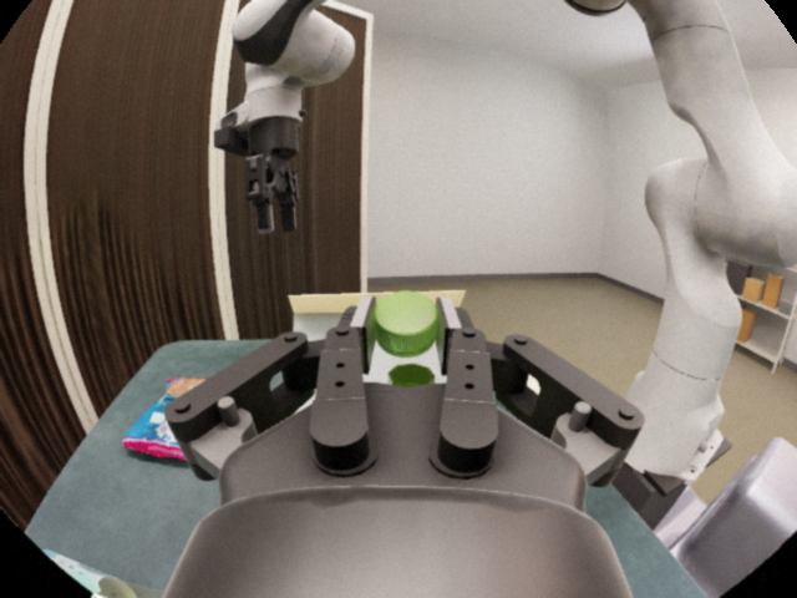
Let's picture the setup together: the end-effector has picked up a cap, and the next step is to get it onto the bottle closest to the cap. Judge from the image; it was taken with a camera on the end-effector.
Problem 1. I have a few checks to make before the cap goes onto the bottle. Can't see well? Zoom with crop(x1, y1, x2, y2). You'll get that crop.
crop(340, 250, 490, 400)
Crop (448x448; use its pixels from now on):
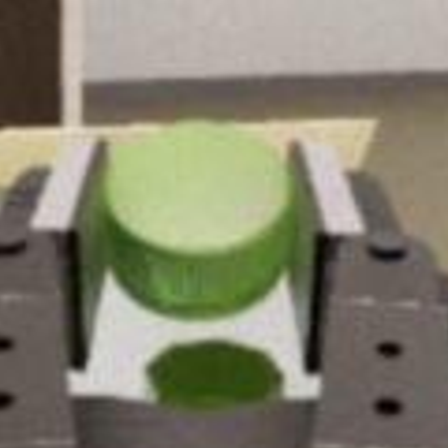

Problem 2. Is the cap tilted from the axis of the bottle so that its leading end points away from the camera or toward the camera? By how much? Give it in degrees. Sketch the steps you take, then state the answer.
If it were straight, the cap would be seen about 66° from end-on
It's seen about 41° from end-on
Its back end leans 66 - 41 = 25° toward the camera, so its leading end points away from the camera
Answer: away, 25°
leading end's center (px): (197, 248)
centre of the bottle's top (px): (214, 372)
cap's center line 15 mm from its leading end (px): (197, 185)
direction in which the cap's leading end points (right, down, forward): [0.01, 0.73, 0.68]
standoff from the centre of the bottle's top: 23.8 mm
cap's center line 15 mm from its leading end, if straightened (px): (200, 163)
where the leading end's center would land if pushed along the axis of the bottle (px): (192, 371)
